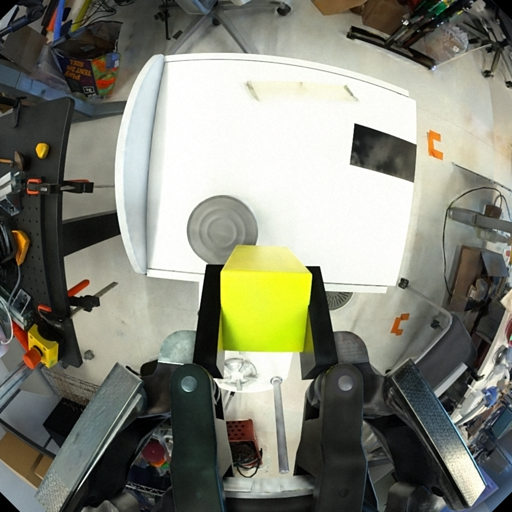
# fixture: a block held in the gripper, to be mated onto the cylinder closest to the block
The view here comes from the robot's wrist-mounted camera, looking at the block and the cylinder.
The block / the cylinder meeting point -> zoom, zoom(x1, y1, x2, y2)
zoom(130, 130, 390, 390)
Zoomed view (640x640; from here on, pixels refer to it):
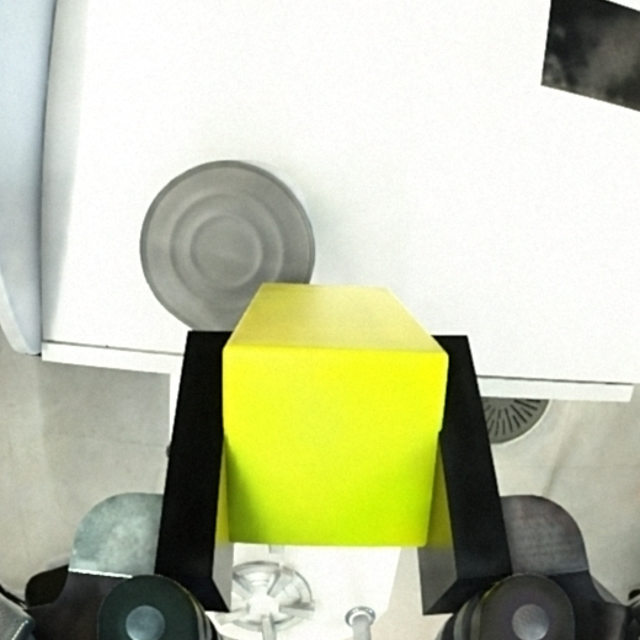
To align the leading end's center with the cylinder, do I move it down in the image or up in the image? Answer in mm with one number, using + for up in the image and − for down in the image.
20.0
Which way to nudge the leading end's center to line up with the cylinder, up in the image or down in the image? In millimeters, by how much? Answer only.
20.0 mm up
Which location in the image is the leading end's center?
(323, 347)
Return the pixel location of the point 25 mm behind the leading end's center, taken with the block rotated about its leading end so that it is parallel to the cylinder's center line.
(328, 389)
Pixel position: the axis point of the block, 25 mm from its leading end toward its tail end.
(325, 379)
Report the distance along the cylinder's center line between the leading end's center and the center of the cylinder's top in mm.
Hard to tell when looking along the axis: probably 6 to 21 mm. A side view would settle it.
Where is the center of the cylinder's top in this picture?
(223, 254)
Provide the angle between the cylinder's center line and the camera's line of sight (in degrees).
12
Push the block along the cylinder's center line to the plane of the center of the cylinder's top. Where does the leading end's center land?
(321, 333)
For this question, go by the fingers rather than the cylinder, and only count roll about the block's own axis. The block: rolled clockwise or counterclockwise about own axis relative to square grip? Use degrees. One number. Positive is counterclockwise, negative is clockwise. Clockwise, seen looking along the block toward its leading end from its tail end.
-1
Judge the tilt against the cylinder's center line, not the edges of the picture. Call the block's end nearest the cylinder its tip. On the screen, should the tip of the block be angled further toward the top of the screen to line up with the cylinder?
Yes
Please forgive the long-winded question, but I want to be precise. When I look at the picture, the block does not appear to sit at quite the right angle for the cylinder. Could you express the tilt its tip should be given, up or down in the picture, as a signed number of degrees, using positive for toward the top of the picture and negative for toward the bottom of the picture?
+5°
